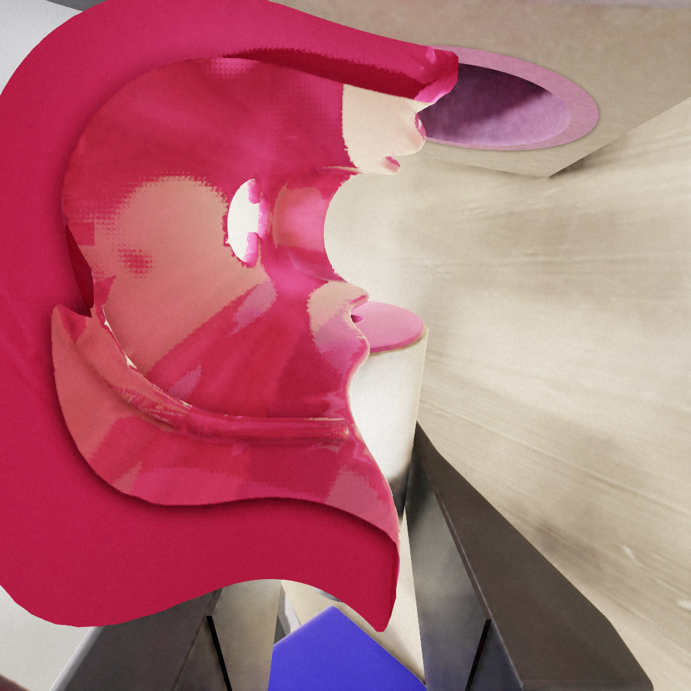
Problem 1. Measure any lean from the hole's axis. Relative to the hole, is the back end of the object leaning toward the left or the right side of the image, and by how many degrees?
Toward the right side, 11.4 degrees
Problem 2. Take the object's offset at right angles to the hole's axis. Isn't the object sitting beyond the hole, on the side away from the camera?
No
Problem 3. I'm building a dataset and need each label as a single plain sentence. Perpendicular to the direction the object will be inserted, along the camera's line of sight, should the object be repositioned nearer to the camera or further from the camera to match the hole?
It should be repositioned further from the camera.
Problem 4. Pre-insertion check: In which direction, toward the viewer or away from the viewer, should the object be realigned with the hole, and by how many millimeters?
Away from the viewer, 7 mm
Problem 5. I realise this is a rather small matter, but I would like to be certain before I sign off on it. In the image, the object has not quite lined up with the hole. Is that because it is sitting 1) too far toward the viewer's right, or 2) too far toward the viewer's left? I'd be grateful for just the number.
2
